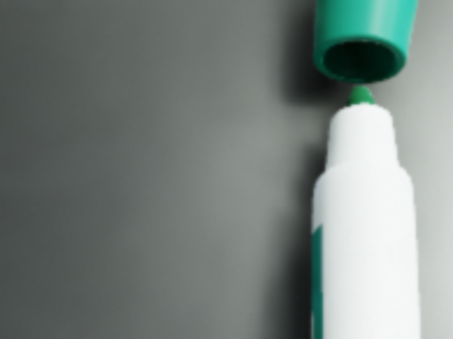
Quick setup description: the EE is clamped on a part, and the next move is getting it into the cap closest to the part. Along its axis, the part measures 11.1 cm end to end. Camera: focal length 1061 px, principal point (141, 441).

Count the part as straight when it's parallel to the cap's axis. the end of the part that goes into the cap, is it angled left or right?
left
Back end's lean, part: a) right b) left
a
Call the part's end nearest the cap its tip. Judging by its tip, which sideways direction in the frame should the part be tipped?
Right
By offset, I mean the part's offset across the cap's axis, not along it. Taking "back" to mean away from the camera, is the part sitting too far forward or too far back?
too far back
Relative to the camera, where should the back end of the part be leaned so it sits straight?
Away from the camera
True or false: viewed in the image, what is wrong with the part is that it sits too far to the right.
True
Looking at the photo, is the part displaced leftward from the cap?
No
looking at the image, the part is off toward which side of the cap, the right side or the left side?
the right side
